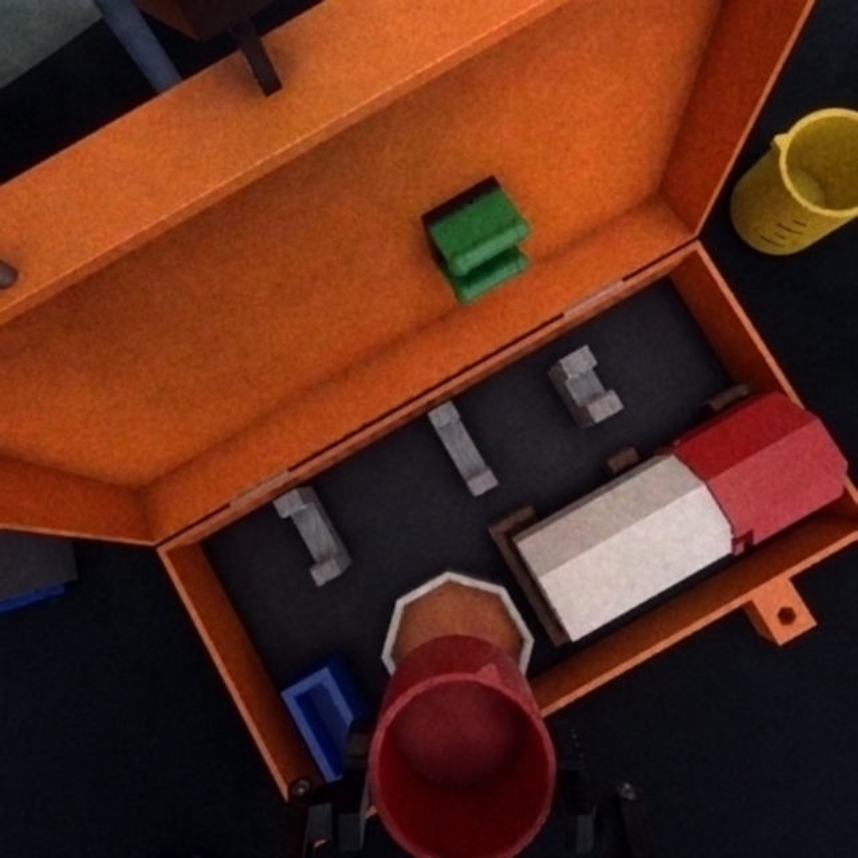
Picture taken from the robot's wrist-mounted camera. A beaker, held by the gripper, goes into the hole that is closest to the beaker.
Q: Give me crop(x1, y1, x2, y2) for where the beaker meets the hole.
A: crop(290, 470, 670, 850)
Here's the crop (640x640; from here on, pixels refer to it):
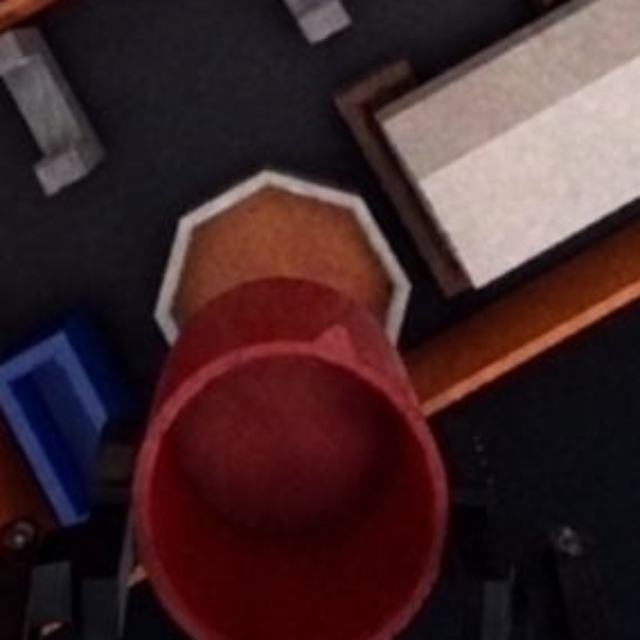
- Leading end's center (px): (283, 406)
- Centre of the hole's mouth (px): (282, 301)
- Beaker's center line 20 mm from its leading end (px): (285, 448)
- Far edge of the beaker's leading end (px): (287, 540)
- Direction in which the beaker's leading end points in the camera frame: [0.03, 0.10, 1.00]
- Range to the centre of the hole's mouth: 27.7 cm
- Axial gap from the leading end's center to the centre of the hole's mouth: 50.8 mm
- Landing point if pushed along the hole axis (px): (281, 324)

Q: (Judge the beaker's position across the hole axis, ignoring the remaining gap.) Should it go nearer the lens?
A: Yes

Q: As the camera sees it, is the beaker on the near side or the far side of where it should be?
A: the far side
